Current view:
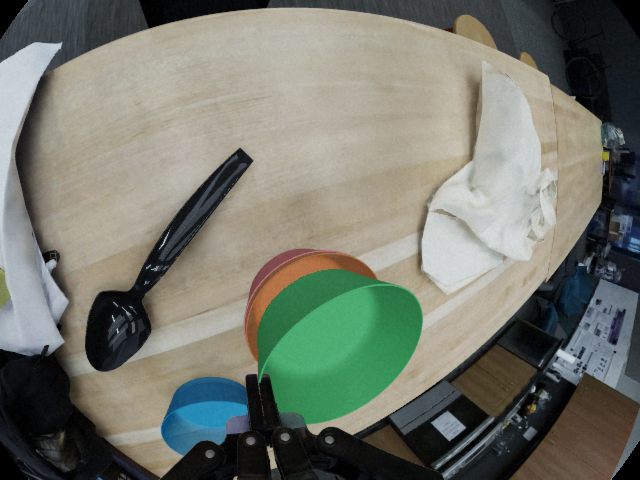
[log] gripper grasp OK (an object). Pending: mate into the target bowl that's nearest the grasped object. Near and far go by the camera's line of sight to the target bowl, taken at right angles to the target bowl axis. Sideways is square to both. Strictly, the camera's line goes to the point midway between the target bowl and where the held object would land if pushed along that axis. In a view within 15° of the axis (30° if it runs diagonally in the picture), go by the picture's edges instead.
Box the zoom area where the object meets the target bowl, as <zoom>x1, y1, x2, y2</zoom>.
<zoom>220, 180, 460, 420</zoom>
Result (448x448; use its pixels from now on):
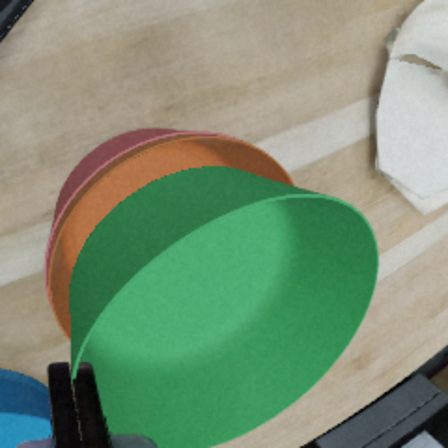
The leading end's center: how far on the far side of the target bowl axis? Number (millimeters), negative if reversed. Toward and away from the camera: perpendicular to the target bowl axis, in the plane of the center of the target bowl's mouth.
-7.4
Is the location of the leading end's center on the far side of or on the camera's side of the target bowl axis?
Camera's side
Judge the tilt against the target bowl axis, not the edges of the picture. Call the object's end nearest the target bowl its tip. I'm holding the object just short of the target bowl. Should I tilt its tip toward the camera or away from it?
Away from the camera.
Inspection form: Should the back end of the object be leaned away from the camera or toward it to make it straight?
The back end should be leaned 6° toward the camera.
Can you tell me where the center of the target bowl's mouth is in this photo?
(188, 269)
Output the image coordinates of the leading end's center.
(184, 272)
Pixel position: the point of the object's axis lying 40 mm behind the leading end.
(235, 336)
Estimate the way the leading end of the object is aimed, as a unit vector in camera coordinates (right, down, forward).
[-0.44, -0.32, 0.84]
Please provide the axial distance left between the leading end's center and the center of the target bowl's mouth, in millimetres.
8.9 mm
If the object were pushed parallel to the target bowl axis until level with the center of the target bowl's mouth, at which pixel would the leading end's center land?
(176, 261)
